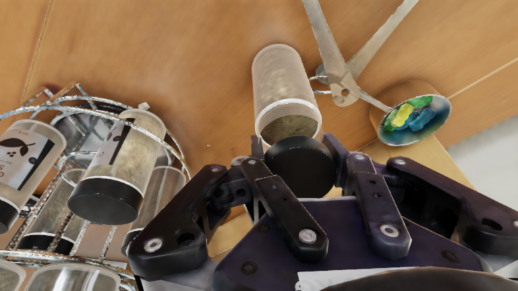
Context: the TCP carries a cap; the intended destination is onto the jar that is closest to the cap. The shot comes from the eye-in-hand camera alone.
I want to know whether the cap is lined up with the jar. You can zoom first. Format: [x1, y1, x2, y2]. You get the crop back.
[190, 90, 340, 240]
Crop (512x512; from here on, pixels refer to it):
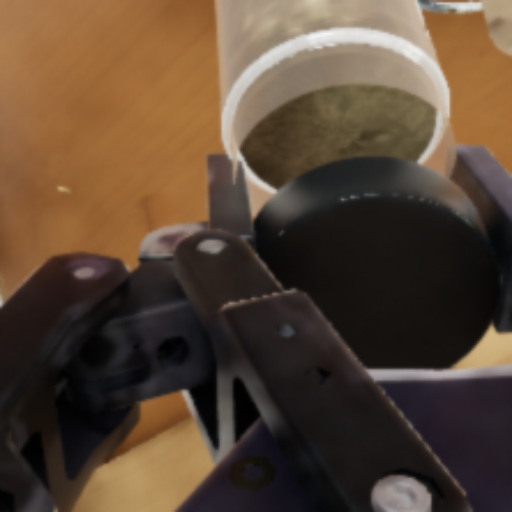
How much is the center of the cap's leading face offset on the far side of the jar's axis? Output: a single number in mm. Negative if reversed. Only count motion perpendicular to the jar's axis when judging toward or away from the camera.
+15.7
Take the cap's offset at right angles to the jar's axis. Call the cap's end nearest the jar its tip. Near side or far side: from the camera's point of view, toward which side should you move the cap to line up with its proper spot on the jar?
Near side
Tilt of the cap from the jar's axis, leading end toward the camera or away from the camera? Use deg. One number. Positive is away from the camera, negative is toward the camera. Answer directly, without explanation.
+15.4
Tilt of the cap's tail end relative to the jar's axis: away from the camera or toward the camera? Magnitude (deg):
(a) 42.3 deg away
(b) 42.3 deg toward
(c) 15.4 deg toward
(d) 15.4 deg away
c
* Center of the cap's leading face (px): (362, 260)
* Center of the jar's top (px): (336, 132)
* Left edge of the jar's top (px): (239, 152)
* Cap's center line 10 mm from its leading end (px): (370, 294)
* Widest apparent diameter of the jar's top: 199 px
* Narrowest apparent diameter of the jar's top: 142 px
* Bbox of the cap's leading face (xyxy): [242, 155, 484, 349]
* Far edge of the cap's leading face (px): (380, 347)
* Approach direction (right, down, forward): [-0.05, -0.73, 0.68]
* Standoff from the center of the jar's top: 18.4 mm
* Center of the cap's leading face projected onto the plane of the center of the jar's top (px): (348, 187)
